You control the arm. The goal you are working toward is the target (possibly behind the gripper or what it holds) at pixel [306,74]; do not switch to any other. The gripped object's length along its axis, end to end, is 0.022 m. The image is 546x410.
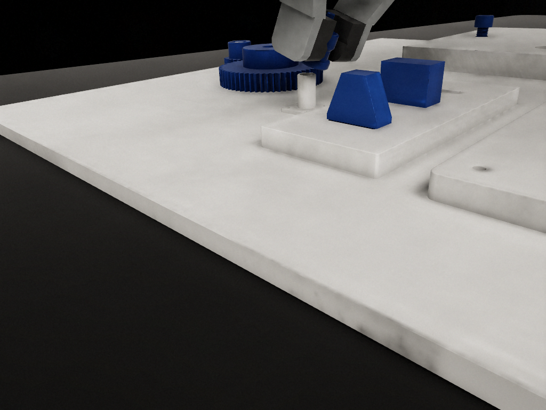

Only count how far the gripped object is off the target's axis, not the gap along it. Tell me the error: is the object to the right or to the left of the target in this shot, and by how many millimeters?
To the right, 2.8 millimeters
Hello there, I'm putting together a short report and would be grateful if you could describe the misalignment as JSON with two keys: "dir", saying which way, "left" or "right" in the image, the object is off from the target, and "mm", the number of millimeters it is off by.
{"dir": "right", "mm": 2.8}
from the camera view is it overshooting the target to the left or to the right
to the right
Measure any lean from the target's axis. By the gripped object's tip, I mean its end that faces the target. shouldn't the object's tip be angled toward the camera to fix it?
yes
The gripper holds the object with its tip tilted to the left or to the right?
The tip is tilted to the left.
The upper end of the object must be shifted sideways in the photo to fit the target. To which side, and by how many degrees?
Left, 20°
